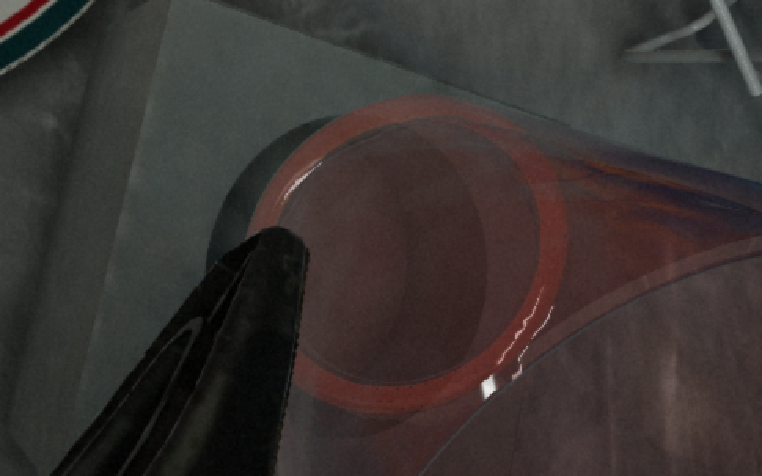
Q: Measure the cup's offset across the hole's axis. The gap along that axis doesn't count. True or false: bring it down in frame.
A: True

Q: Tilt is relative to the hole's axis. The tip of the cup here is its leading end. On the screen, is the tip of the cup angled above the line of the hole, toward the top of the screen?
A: Yes

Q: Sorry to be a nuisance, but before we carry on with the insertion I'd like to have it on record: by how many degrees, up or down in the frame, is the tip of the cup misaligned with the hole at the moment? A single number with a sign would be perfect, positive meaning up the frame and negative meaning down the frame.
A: +20°

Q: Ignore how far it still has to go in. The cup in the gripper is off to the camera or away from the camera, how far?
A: To the camera, 9.2 mm.

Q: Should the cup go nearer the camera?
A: No

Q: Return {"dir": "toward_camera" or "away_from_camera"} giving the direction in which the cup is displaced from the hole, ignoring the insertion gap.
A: {"dir": "toward_camera"}

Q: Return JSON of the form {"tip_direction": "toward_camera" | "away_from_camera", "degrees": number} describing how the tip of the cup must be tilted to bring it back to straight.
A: {"tip_direction": "toward_camera", "degrees": 11}
